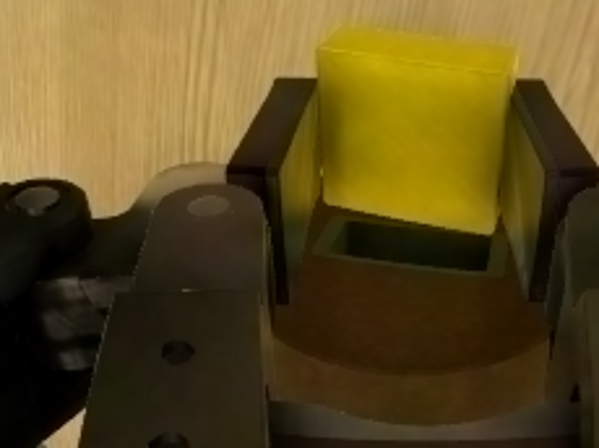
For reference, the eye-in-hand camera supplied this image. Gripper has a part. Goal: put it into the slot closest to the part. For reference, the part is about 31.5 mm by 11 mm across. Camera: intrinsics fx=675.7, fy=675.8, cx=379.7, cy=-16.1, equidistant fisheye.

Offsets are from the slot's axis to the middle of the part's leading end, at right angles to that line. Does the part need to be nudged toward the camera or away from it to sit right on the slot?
Away from it
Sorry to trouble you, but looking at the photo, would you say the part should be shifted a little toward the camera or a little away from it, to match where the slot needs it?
away
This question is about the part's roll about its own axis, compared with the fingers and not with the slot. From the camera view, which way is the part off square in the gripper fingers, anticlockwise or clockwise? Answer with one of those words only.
clockwise
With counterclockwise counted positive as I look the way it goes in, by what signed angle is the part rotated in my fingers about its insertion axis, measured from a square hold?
-16°
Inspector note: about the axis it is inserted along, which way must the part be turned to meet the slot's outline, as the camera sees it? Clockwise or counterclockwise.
counterclockwise
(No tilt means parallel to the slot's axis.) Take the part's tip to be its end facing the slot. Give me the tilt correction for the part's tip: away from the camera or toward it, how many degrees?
Toward the camera, 7°
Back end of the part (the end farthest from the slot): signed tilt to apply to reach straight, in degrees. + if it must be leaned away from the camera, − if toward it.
7°
